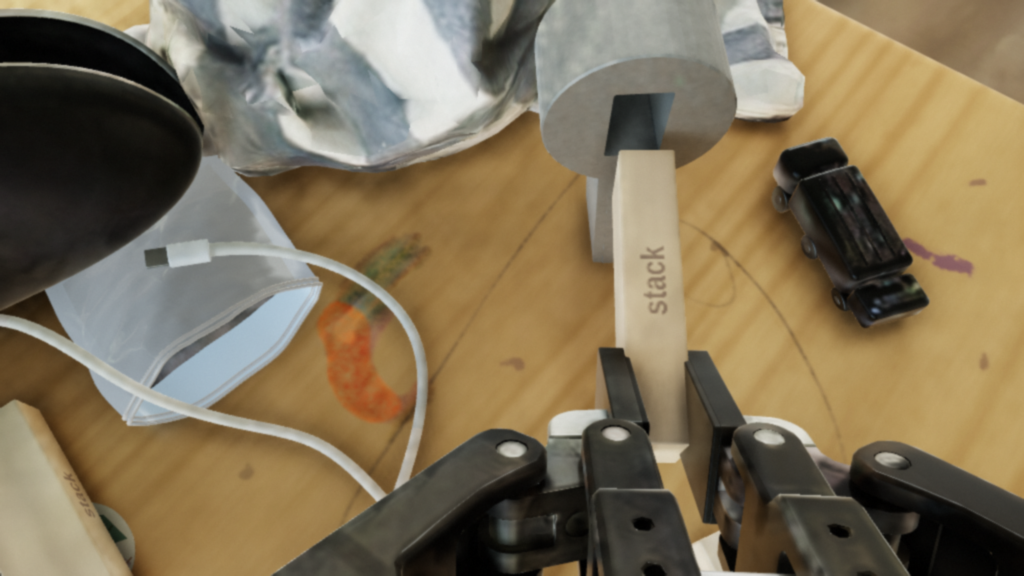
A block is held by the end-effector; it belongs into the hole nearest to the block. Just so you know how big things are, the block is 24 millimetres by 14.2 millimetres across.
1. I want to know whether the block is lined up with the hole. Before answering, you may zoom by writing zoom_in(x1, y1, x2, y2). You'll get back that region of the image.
zoom_in(320, 0, 880, 560)
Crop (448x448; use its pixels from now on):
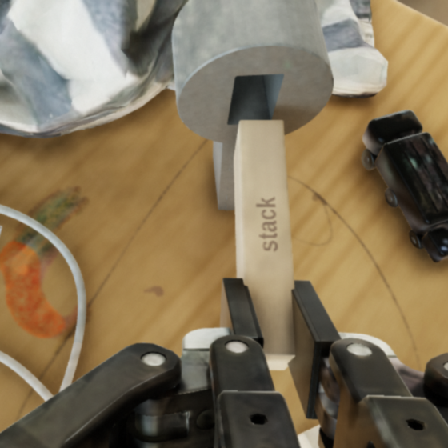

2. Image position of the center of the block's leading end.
(257,139)

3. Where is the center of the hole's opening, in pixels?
(254,100)

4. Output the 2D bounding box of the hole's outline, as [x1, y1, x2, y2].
[227, 73, 284, 124]

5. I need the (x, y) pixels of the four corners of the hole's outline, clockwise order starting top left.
(235,76), (284,73), (270,122), (227,124)

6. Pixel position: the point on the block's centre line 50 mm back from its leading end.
(263,279)

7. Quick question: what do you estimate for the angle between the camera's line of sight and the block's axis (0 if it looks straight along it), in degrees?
58°

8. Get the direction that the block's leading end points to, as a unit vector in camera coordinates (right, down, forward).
[0.03, -0.92, 0.39]

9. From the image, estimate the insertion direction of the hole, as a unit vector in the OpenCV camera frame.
[-0.04, -0.90, 0.43]

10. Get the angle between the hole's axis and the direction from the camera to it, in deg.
53°

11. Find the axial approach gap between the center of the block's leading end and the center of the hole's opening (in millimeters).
6.9 mm

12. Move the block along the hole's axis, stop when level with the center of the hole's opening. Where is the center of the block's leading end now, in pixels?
(254,122)

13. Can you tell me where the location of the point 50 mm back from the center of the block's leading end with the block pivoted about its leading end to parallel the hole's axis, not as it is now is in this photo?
(277,276)

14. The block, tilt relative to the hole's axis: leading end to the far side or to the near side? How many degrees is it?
Near side, 1°

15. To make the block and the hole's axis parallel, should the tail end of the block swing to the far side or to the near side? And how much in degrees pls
Near side, 1°

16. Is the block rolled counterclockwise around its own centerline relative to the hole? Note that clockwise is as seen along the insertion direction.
Yes

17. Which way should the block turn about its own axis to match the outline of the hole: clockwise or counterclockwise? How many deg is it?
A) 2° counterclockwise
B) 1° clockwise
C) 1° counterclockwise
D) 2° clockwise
D

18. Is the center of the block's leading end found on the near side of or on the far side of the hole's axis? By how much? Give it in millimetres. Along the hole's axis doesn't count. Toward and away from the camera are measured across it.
Far side, 12.2 mm

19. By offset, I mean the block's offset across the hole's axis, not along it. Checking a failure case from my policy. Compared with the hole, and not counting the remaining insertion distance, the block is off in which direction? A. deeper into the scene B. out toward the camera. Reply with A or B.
A

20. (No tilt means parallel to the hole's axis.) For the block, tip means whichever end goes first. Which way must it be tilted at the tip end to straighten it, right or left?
left

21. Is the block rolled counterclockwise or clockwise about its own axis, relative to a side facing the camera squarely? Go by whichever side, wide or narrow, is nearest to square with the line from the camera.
Clockwise

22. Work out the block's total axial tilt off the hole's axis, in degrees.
5°
